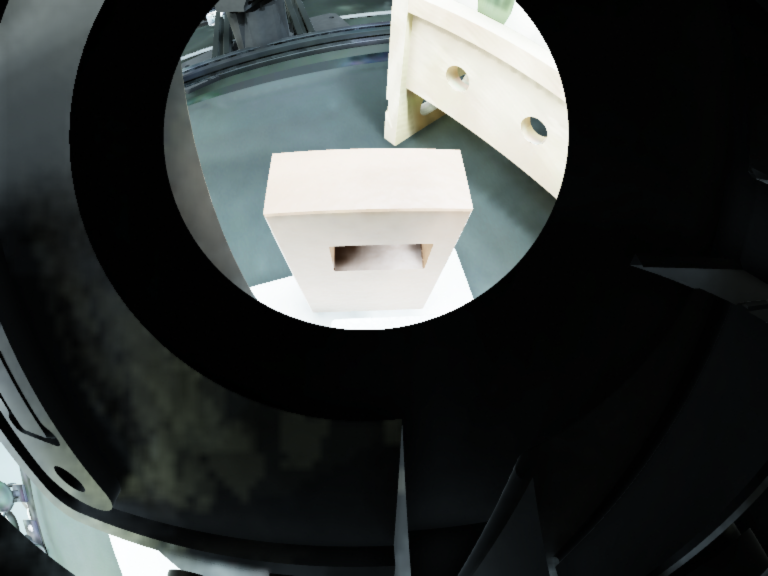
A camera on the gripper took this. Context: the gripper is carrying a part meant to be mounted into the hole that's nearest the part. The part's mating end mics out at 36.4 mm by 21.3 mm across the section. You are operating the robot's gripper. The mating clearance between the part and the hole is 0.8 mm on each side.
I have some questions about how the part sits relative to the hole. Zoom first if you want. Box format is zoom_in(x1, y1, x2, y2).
zoom_in(290, 190, 490, 390)
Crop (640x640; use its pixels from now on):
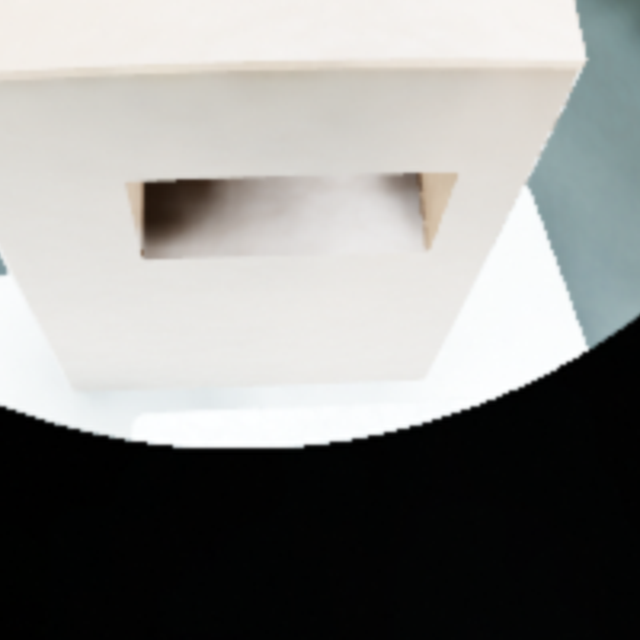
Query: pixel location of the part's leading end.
(305, 442)
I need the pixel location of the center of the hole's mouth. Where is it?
(289, 218)
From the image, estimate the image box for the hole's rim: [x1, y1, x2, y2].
[124, 172, 459, 260]
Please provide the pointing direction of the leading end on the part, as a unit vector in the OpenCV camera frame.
[-0.06, -0.88, 0.47]
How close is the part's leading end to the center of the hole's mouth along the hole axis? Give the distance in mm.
29 mm
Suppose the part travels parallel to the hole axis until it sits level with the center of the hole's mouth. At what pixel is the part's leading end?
(292, 206)
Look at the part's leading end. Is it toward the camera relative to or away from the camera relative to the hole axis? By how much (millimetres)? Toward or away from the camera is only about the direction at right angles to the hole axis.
toward, 3 mm
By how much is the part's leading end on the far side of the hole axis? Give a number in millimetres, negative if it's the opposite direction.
-3
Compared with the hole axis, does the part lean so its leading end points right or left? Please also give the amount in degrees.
left, 0.5°
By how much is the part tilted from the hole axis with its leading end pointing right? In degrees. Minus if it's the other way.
-0.5
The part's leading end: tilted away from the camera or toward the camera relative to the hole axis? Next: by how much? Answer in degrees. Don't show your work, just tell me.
away, 7.9°
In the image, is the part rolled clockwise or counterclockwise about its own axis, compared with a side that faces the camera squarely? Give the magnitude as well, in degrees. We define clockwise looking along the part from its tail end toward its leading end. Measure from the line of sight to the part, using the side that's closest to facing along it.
clockwise, 2.3°
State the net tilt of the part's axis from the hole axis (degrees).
7.9°
